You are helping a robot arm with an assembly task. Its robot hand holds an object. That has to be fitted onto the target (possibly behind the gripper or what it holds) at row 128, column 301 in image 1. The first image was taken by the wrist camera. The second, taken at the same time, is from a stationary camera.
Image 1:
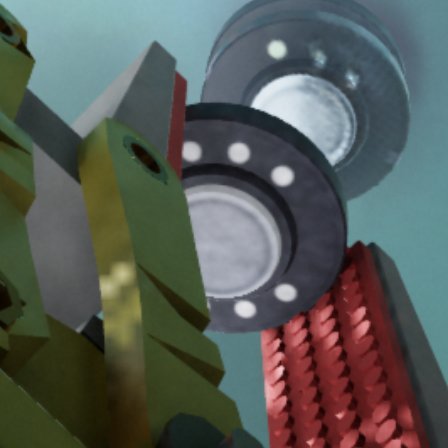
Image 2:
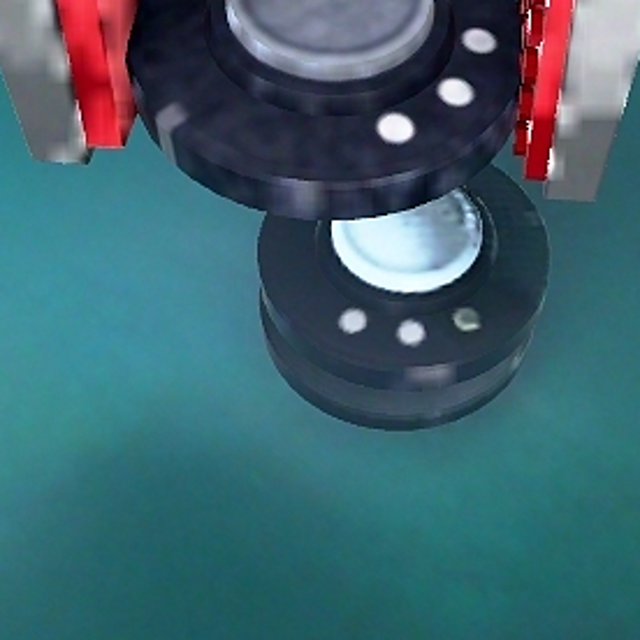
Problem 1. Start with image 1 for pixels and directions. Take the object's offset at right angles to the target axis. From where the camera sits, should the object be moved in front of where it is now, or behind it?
in front
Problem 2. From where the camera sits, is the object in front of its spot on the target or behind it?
behind
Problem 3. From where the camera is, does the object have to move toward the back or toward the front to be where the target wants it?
front
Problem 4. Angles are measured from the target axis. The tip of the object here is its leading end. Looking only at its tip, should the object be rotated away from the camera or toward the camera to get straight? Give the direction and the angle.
Away from the camera, 1.7°
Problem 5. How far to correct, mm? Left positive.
-9.9 mm
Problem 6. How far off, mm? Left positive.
9.9 mm
